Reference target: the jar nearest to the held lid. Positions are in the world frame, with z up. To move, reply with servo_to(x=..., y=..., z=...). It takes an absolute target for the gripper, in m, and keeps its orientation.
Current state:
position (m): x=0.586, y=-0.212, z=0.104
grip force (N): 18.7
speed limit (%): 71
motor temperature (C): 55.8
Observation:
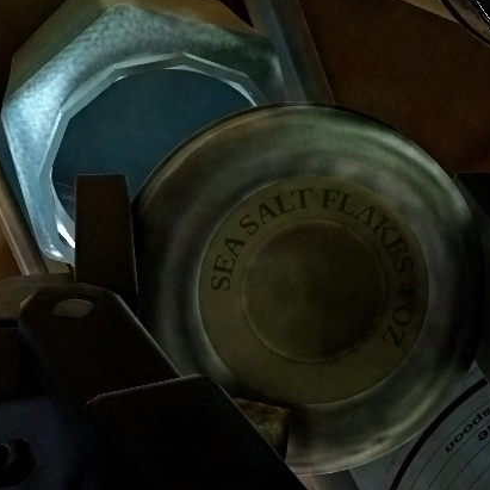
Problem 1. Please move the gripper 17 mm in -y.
servo_to(x=0.586, y=-0.229, z=0.104)

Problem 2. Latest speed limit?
71%
